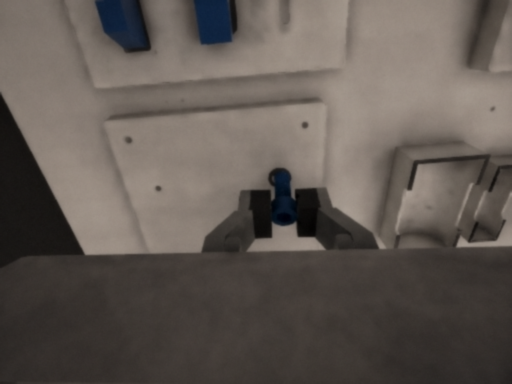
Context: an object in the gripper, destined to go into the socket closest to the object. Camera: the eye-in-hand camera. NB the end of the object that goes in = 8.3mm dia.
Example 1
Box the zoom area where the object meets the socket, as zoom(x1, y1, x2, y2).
zoom(230, 130, 330, 230)
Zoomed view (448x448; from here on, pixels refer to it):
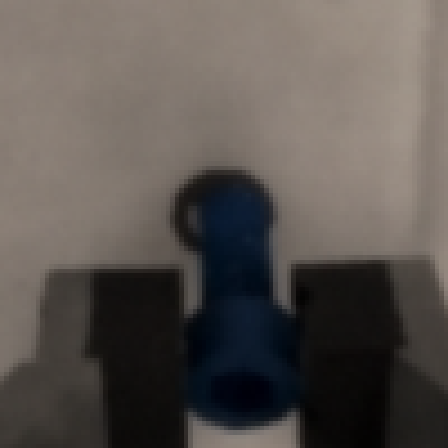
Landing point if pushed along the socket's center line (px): (227, 188)
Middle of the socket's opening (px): (222, 215)
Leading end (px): (232, 208)
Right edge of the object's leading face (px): (266, 202)
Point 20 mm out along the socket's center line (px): (241, 297)
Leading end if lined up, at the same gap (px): (227, 235)
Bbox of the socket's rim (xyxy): [187, 183, 258, 245]
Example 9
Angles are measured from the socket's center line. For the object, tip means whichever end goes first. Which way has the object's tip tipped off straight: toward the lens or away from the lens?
Toward the lens, by 13°.
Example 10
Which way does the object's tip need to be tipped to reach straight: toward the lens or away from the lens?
Away from the lens, by 13°.
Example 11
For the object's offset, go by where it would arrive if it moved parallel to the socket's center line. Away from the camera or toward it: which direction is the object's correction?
Away from the camera.
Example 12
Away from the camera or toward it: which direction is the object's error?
Toward the camera.
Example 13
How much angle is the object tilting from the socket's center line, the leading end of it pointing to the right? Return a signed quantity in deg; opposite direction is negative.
7
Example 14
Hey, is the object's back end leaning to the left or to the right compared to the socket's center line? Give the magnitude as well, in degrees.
7° left
